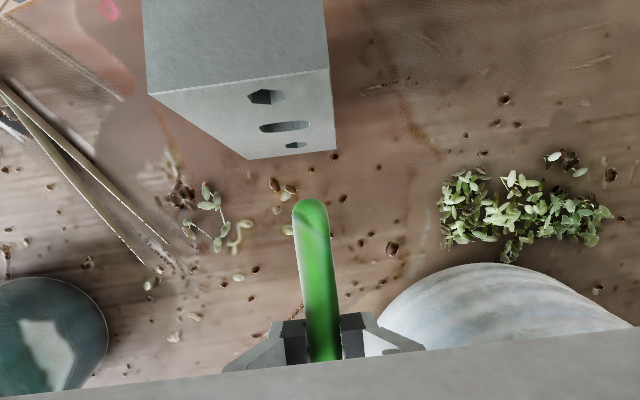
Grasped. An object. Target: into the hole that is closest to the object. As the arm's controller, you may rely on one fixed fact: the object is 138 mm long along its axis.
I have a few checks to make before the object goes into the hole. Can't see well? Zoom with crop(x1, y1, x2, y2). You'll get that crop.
crop(180, 70, 460, 350)
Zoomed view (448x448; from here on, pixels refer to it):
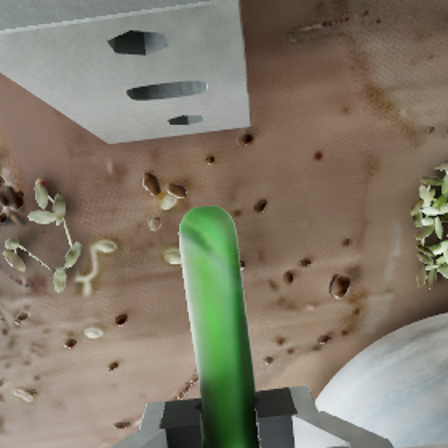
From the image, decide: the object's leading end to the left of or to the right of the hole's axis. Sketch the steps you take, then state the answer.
Leading end at [204, 206], hole at [167, 91]
Gap along the axis ≈ 30.9 mm
Pushed straight in, it lands at [192, 94]
Its miss has a component of 24.2 px to the right
Scale that way ≈ 3.75 px/mm
Offset = 24.2 / 3.75 = 6.5 mm
So: right
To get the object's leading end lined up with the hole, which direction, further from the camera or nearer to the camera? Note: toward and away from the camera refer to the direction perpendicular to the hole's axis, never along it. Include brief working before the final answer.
Leading end at [204, 206], hole at [167, 91]
Gap along the axis ≈ 30.9 mm
Pushed straight in, it lands at [192, 94]
Its miss has a component of 5.6 px further from the camera
Scale that way ≈ 1.16 px/mm
Offset = 5.6 / 1.16 = 4.8 mm
So: nearer
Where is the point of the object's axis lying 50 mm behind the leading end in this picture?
[225, 397]
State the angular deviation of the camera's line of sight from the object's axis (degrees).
85 degrees
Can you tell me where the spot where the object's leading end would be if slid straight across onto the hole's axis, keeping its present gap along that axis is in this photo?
[179, 207]
